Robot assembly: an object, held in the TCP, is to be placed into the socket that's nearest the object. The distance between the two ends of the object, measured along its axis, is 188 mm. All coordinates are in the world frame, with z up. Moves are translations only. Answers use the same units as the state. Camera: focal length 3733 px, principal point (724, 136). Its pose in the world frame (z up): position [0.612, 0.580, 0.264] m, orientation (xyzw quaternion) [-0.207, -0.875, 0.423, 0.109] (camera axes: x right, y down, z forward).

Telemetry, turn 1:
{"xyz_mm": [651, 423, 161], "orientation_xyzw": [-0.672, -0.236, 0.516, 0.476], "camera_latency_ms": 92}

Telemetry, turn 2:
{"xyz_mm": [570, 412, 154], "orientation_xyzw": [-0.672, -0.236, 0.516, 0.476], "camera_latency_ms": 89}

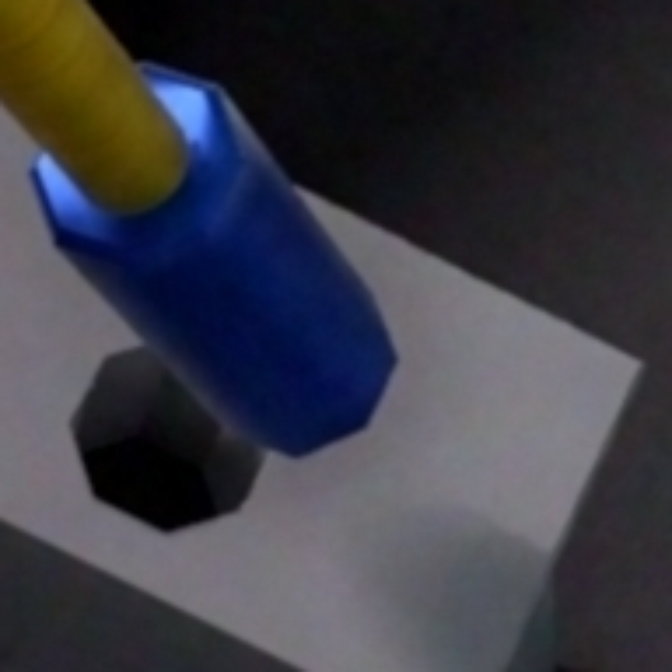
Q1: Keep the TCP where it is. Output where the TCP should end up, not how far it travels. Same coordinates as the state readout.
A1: [570, 412, 154]
